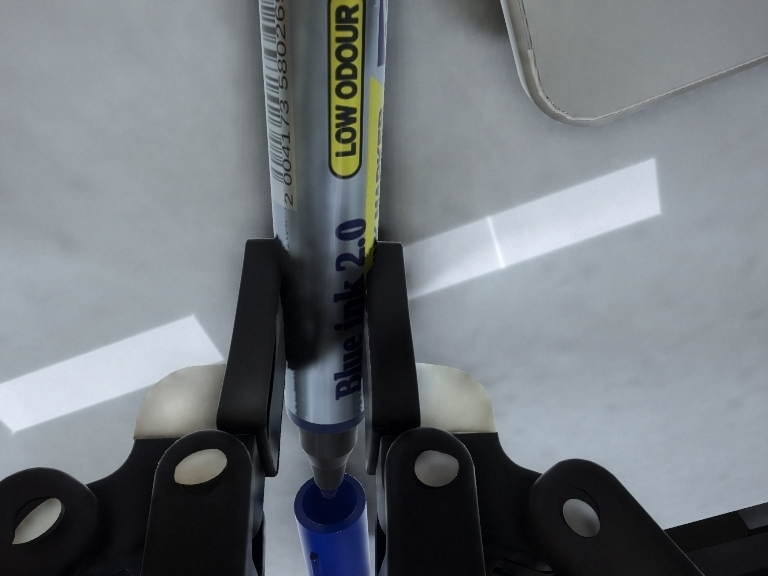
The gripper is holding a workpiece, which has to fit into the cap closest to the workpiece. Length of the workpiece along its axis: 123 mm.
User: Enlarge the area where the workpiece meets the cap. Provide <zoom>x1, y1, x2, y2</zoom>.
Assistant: <zoom>280, 430, 410, 560</zoom>
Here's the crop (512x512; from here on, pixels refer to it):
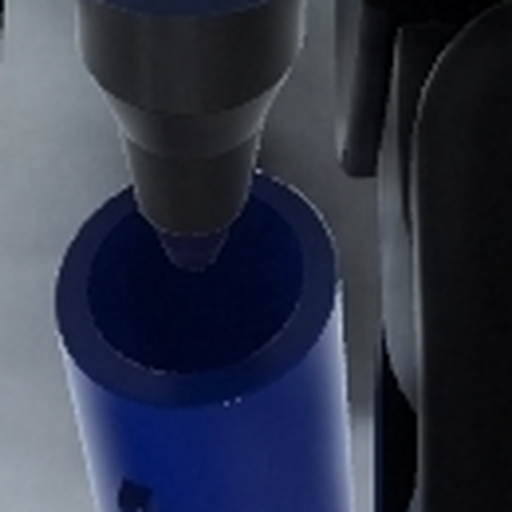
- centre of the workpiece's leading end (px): [193, 264]
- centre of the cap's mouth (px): [196, 276]
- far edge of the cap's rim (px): [183, 188]
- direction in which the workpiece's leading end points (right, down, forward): [-0.05, 0.85, 0.53]
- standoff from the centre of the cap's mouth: 1.0 mm
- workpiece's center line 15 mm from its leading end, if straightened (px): [170, 100]

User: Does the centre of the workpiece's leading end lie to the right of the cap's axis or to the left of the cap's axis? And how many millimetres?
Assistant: 0.1 mm left

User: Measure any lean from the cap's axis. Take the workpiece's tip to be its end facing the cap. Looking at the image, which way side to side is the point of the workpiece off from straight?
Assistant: Left
